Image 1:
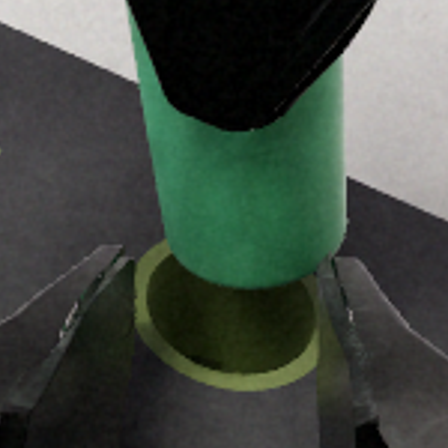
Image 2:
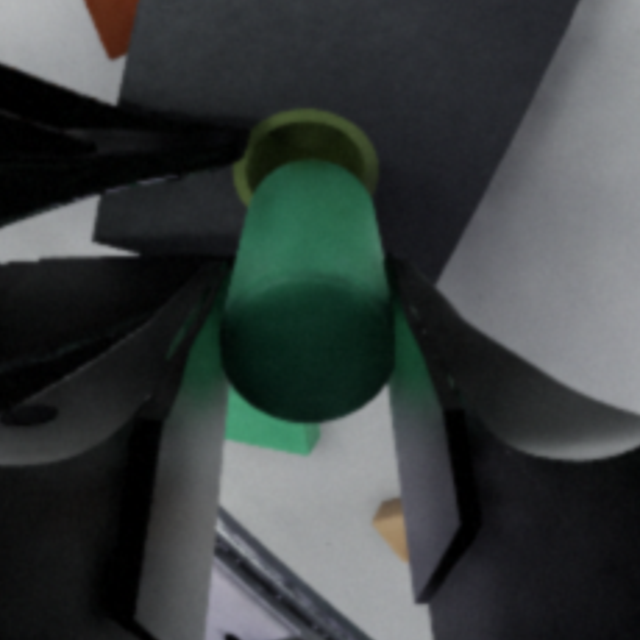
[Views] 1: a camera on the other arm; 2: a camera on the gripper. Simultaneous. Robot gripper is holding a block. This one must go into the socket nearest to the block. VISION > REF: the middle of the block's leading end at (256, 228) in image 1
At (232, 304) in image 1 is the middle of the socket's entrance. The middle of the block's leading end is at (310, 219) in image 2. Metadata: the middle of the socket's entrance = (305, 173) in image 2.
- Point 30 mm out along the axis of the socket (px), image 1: (268, 187)
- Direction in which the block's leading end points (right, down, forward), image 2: [0.03, -0.29, 0.96]
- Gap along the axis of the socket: 19 mm
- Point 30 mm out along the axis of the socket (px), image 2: (303, 248)
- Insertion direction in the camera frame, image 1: [-0.23, 0.75, 0.62]
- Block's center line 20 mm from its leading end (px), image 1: (247, 136)
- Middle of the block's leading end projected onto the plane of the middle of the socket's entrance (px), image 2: (311, 175)

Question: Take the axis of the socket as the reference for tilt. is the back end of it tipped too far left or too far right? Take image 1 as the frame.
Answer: left

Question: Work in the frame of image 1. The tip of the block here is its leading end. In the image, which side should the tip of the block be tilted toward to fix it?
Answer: Left
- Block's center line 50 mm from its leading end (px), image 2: (308, 319)

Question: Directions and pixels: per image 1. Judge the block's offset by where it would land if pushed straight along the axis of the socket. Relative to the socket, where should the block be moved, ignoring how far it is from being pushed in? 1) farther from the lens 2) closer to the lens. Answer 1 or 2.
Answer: 2

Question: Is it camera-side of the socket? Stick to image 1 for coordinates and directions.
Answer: No.
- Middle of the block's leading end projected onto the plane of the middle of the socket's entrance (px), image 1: (234, 299)

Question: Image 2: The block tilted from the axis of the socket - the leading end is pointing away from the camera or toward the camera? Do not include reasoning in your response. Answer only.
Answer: Away

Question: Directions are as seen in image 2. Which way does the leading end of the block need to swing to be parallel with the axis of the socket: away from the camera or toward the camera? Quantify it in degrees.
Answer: Toward, 16°
